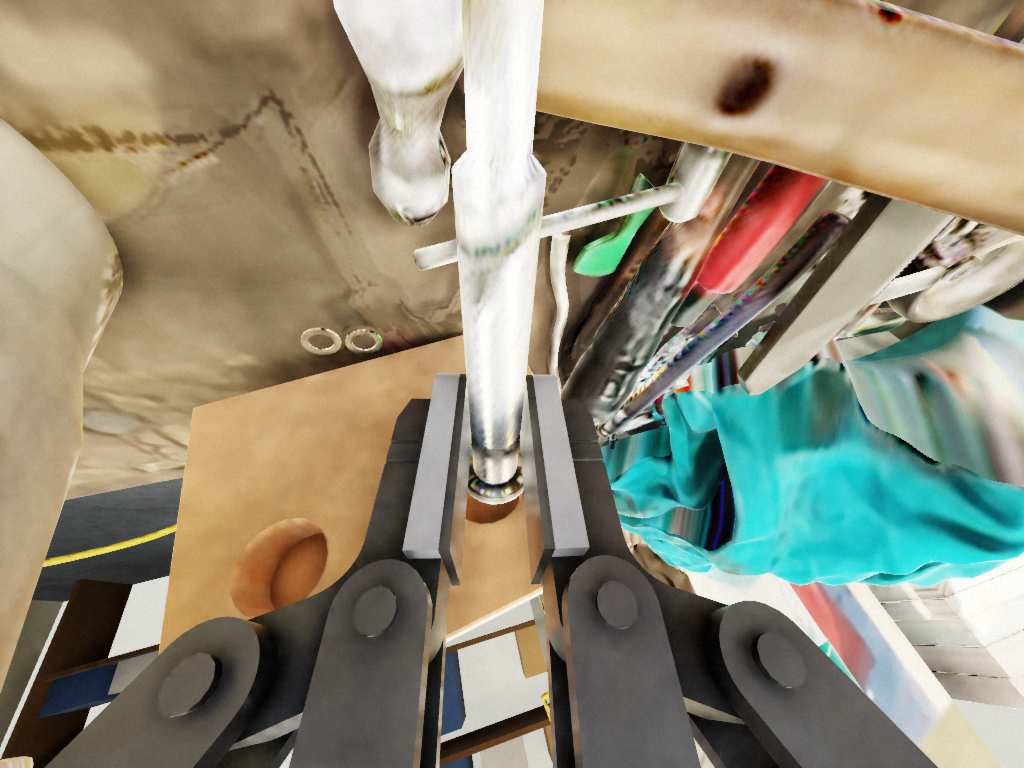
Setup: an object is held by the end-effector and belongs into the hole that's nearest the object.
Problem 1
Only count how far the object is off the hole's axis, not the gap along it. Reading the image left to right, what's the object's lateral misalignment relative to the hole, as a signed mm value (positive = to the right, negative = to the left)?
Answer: +3.1 mm
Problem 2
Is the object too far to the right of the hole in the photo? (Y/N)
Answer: Y
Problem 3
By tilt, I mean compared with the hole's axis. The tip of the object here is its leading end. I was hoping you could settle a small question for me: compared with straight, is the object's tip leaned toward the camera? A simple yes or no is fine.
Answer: Yes
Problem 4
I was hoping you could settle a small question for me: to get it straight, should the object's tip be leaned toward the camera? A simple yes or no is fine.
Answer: No
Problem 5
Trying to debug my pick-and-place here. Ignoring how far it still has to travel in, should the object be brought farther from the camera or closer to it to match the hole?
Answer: Farther
